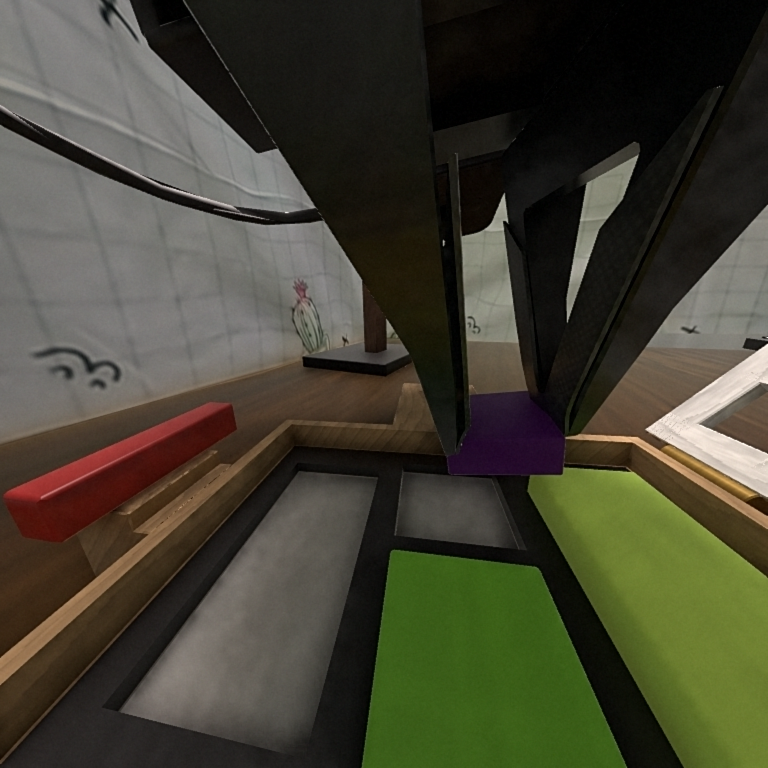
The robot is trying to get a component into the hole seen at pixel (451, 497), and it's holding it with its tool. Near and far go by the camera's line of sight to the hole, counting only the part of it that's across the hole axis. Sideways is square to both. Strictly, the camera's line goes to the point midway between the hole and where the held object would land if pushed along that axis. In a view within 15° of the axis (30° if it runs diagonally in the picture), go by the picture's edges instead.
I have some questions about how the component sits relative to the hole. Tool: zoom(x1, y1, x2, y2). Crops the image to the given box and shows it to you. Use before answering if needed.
zoom(360, 320, 680, 640)
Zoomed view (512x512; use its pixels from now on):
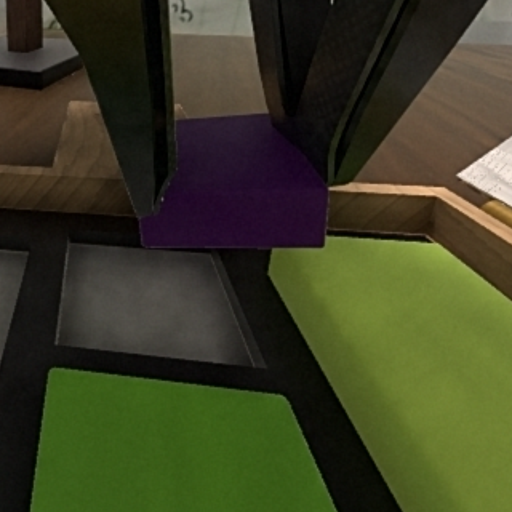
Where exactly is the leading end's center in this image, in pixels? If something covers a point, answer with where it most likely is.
[214, 199]
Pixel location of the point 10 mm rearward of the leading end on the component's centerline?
[213, 153]
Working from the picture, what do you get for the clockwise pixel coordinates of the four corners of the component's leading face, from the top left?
[140, 164], [272, 158], [326, 251], [142, 249]
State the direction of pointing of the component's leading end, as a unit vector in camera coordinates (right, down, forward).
[0.18, 0.92, 0.35]
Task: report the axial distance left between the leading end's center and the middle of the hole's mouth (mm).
11.7
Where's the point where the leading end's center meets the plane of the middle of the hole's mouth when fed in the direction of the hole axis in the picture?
[208, 251]
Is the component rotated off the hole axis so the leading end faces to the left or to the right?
Right
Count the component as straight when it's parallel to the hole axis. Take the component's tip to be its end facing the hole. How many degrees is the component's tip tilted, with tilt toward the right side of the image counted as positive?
7.4°
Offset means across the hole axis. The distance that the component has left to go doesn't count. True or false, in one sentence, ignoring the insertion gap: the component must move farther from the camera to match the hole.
False, it must not move farther from the camera.
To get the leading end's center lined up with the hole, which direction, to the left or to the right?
Left
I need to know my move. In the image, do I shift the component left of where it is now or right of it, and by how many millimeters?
Left of it, 10.3 mm
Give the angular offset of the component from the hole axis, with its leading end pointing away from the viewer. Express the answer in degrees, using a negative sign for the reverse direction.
7.6
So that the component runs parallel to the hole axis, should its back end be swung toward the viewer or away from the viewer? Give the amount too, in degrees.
7.6° away
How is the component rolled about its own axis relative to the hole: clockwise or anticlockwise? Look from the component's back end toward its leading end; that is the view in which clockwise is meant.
Clockwise
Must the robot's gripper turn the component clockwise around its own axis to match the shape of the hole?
No
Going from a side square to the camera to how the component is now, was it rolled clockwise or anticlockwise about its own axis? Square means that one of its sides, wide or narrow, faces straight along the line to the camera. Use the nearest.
Anticlockwise
